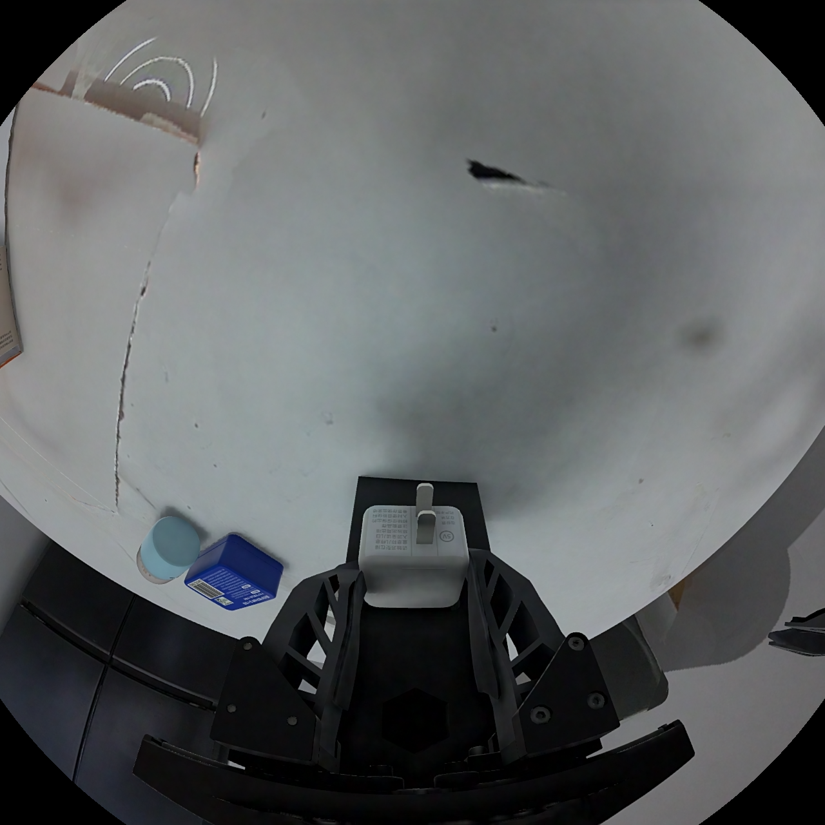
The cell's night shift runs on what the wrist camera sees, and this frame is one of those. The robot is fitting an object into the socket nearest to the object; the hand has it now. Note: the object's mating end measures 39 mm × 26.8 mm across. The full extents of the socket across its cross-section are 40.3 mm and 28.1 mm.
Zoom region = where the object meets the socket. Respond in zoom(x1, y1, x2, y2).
zoom(320, 470, 520, 670)
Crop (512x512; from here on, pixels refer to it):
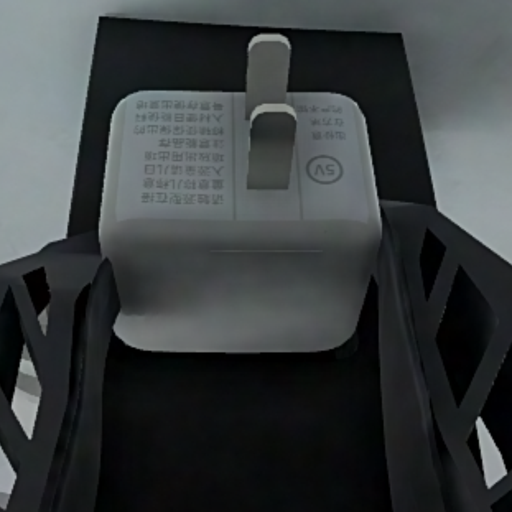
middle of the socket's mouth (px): (241, 288)
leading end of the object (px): (232, 291)
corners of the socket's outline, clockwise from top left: (132, 218), (346, 226), (360, 358), (121, 352)
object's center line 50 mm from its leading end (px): (244, 97)
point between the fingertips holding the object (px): (236, 188)
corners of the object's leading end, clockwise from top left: (137, 229), (325, 231), (338, 354), (128, 353)
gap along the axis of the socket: 4 mm
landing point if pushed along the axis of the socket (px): (230, 302)
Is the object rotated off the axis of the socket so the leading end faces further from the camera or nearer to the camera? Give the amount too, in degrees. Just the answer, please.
nearer, 1.4°
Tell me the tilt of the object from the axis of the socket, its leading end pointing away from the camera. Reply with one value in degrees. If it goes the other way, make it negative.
-1.4
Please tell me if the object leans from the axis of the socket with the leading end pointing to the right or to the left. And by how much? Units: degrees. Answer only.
right, 3.3°
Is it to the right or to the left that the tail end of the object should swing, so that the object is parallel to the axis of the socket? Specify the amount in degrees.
right, 3.3°
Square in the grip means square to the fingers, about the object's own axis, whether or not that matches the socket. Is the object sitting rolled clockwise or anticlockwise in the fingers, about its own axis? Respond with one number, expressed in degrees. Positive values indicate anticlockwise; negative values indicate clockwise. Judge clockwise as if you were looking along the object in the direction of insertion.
-0.7
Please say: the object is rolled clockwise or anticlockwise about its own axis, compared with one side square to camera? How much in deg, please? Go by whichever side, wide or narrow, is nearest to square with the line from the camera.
anticlockwise, 3.8°
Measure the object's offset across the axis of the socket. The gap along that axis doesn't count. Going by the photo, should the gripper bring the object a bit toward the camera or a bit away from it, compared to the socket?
A bit away from the camera, 3 mm.
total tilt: 3.6°
